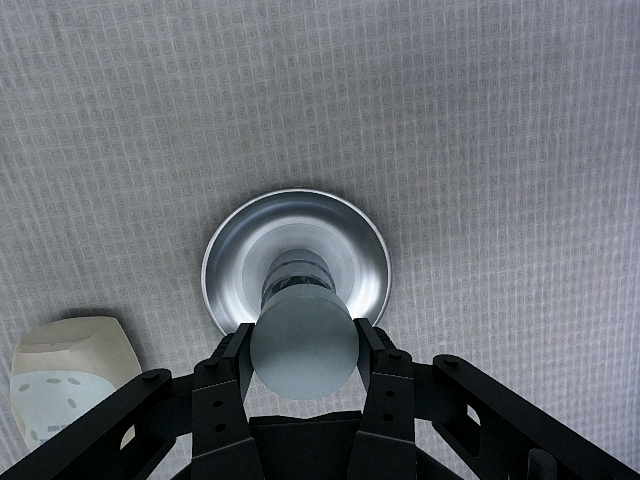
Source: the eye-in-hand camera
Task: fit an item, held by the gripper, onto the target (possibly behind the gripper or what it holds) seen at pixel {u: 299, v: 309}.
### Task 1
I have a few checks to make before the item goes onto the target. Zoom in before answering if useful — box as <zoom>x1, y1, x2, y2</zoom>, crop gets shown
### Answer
<zoom>240, 230, 400, 390</zoom>
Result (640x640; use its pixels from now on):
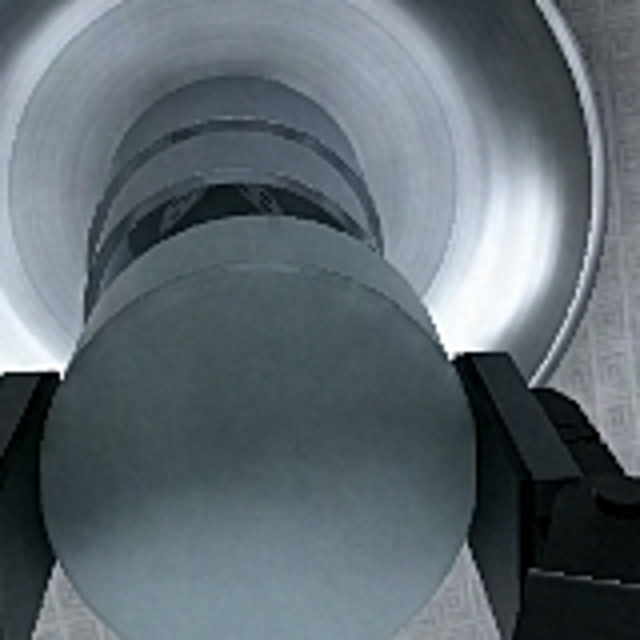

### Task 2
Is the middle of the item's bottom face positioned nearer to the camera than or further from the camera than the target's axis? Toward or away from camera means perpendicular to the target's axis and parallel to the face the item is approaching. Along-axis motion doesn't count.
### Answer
further

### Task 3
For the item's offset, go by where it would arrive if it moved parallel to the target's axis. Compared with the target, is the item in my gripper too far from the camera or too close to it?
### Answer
It's too far from the camera.

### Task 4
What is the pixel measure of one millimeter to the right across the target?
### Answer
6.8

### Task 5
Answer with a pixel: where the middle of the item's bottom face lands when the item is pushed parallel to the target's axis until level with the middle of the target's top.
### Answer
(257, 351)

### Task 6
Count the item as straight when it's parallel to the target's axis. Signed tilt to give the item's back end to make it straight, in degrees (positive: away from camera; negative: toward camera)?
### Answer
+6°

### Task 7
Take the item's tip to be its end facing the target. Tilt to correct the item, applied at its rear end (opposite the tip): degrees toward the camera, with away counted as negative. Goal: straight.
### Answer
-6°

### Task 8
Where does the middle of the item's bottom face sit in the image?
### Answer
(260, 400)

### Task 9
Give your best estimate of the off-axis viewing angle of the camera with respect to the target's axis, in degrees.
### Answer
25°

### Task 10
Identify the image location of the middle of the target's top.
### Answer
(237, 316)

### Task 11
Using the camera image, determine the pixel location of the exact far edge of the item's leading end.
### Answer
(266, 580)

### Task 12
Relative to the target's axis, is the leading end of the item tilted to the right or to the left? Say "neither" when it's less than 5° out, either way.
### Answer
neither

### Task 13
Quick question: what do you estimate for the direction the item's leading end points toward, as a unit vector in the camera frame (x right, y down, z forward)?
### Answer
[-0.06, -0.10, 0.99]

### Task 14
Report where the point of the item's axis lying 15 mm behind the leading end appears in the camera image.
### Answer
(261, 450)

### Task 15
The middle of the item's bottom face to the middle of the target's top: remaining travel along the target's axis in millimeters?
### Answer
14 mm
